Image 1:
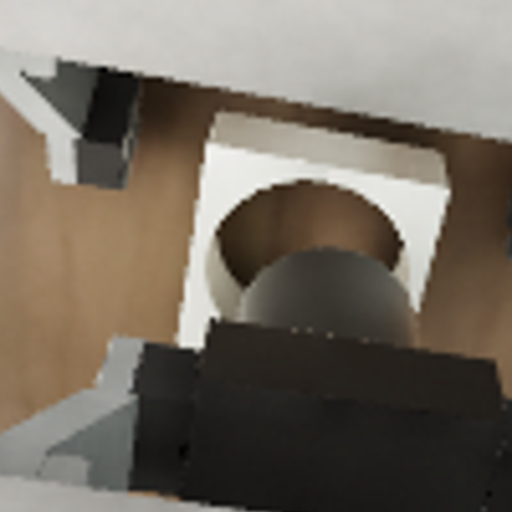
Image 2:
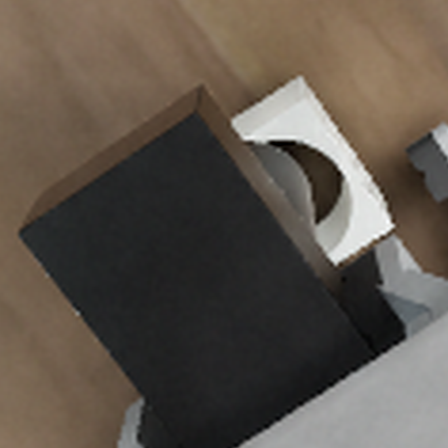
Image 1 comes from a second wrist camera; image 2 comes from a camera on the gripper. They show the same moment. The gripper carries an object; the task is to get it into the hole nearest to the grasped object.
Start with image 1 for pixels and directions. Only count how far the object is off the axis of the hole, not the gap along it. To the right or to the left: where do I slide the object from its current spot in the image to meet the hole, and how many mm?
To the left, 4.6 mm
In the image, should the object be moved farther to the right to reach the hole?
No
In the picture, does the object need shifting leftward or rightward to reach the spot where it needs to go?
It needs shifting leftward.
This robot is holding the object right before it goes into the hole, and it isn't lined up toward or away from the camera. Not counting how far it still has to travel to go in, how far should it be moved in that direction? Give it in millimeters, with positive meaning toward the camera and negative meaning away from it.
+9.5 mm
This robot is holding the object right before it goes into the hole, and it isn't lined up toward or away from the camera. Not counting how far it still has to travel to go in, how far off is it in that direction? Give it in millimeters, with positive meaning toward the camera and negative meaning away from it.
-9.5 mm
